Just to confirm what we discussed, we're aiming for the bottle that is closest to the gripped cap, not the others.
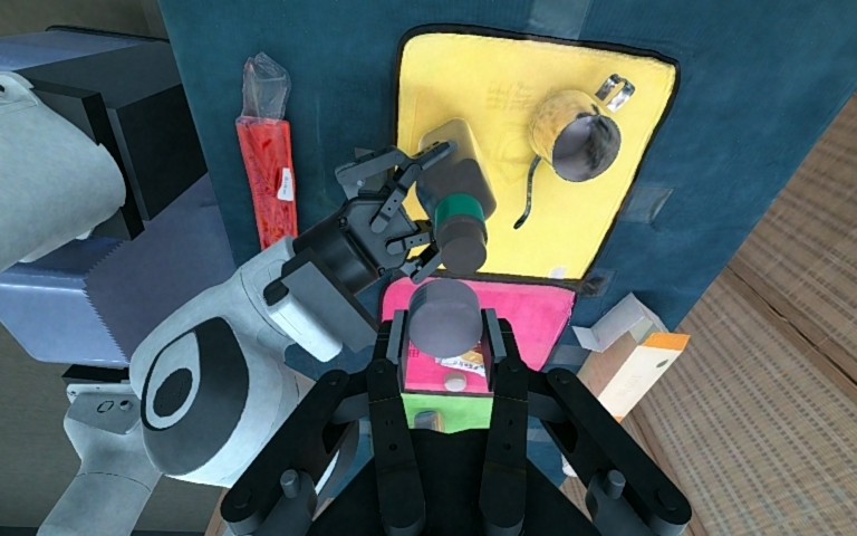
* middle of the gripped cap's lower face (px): (444, 307)
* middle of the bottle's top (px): (463, 256)
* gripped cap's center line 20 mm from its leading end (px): (445, 331)
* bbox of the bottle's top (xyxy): [440, 237, 486, 274]
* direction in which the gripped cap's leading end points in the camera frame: [0.01, -0.51, 0.86]
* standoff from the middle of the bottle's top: 55 mm
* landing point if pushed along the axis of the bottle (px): (440, 250)
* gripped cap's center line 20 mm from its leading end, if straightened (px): (445, 335)

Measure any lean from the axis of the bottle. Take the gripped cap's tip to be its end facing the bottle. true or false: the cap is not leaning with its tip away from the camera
false

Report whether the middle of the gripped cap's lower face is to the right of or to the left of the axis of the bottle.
left

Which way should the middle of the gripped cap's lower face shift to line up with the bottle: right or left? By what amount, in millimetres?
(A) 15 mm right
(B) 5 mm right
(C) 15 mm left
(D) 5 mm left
A

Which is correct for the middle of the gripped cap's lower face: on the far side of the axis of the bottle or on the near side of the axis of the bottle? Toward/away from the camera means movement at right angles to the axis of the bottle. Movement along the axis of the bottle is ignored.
near side

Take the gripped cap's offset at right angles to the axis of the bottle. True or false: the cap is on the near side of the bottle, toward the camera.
True
